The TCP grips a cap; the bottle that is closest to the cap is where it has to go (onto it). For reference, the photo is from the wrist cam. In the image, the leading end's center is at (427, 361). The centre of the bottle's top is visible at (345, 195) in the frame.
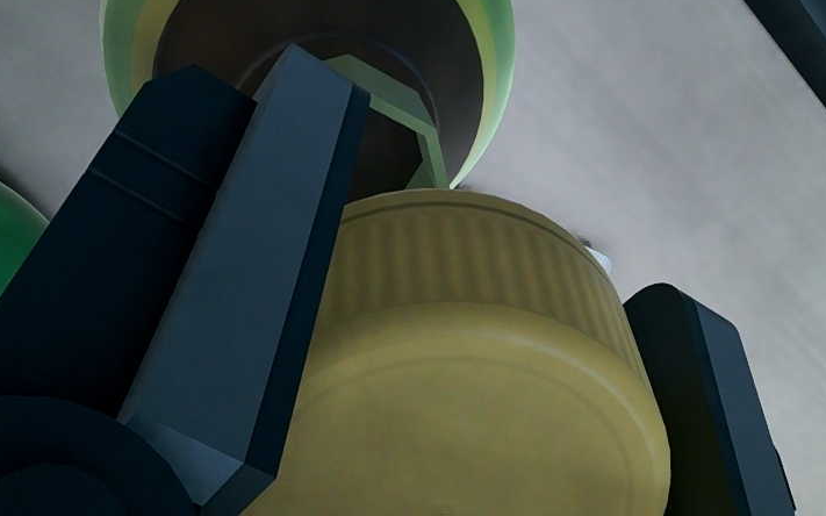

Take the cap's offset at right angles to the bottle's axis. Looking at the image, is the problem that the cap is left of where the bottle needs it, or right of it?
It's right of it.
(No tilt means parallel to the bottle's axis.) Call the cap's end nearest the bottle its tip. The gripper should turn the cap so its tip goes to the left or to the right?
So the tip goes to the left.
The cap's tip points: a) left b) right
b
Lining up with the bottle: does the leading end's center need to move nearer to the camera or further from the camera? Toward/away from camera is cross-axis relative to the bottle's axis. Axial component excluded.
further
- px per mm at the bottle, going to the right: 8.5
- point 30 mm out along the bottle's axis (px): (377, 340)
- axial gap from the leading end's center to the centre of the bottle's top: 38 mm
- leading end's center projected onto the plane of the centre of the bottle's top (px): (370, 172)
